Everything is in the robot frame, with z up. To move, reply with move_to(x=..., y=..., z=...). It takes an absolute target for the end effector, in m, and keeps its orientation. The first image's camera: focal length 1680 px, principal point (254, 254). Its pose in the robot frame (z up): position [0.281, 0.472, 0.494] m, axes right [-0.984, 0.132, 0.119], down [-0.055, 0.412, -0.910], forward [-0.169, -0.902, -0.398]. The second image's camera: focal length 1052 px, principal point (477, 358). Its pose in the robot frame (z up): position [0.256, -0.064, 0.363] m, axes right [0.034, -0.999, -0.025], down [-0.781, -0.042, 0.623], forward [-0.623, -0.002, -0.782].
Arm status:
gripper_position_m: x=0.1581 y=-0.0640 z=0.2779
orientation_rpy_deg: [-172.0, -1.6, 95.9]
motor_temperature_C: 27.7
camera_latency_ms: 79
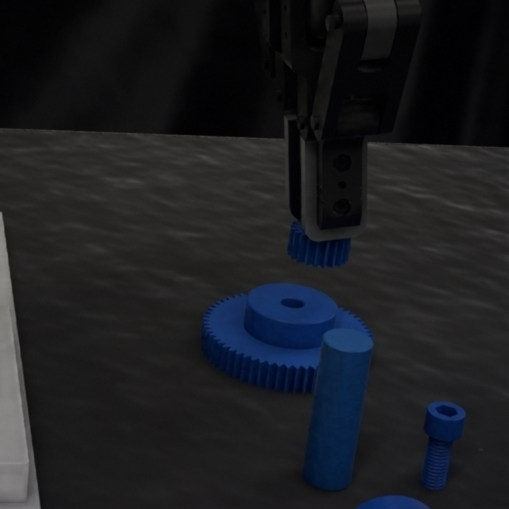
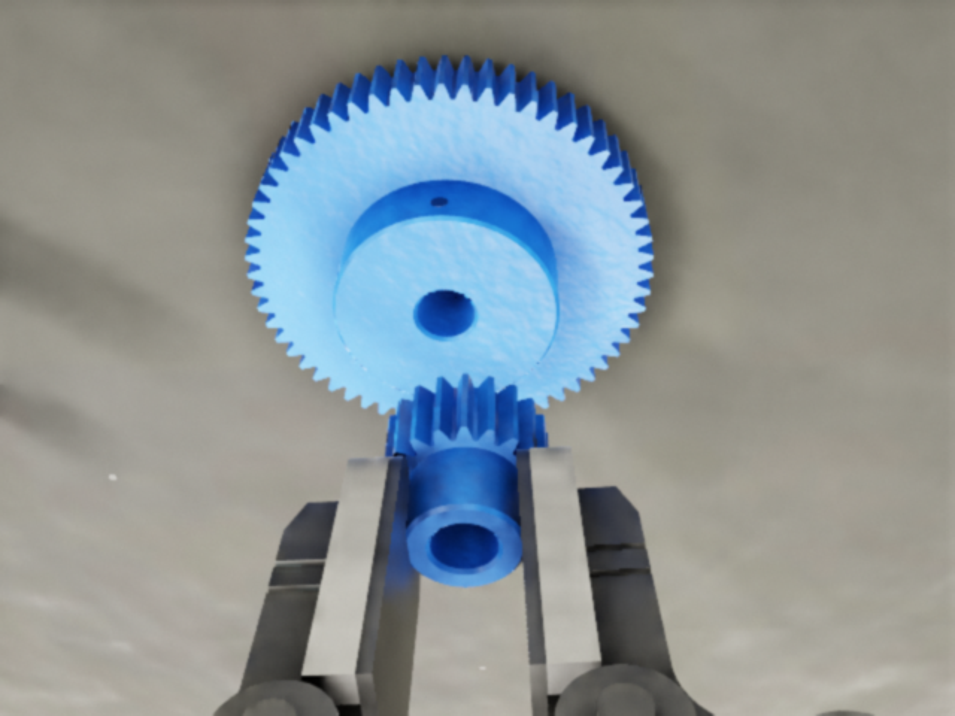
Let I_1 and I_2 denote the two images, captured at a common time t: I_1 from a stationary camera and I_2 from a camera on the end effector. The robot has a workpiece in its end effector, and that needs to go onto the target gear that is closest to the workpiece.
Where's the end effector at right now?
x=0.1581 y=-0.0640 z=0.2779
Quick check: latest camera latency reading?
79 ms
